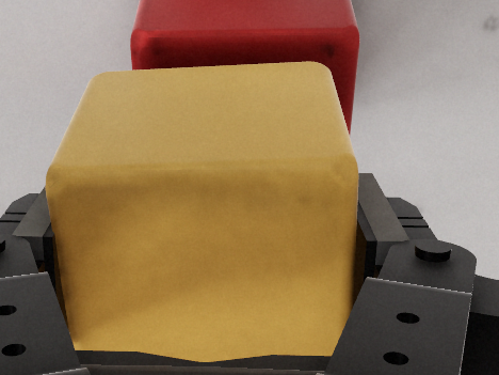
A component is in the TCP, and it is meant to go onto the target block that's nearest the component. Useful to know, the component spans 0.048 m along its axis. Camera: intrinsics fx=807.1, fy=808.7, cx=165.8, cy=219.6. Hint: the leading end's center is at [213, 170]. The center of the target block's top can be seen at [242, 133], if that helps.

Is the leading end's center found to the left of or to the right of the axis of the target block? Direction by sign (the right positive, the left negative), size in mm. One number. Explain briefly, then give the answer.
Leading end at [213, 170], target block at [242, 133]
Gap along the axis ≈ 12.3 mm
Pushed straight on, it lands at [215, 139]
Its miss has a component of 27.6 px to the left
Scale that way ≈ 4.47 px/mm
Offset = 27.6 / 4.47 = 6.2 mm
Answer: -6.2

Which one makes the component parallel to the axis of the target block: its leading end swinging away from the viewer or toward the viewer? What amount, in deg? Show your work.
If it were straight, the component would be seen about 35° from end-on
It's seen about 26° from end-on
Its back end leans 35 - 26 = 9° toward the viewer, so its leading end points away from the viewer
Answer: Toward, 9 deg

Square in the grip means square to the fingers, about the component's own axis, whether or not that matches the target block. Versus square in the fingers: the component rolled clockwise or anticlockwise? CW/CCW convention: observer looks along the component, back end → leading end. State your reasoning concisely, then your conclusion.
Across its leading end, its midline runs from [104, 174] to [326, 167]
Square in the fingers, that would run from [103, 169] to [326, 172]
So it's rolled about 3° anticlockwise
Answer: Anticlockwise

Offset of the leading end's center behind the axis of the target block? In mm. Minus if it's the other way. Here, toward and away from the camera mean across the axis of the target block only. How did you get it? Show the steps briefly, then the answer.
Leading end at [213, 170], target block at [242, 133]
Gap along the axis ≈ 12.3 mm
Pushed straight on, it lands at [215, 139]
Its miss has a component of 6.9 px away from the viewer
Scale that way ≈ 3.79 px/mm
Offset = 6.9 / 3.79 = 1.8 mm
Answer: +1.8

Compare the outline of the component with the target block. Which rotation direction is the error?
Counterclockwise

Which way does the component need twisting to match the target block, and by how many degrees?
Clockwise, 2°
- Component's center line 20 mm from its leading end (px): [210, 217]
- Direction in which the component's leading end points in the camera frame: [0.08, -0.49, 0.87]
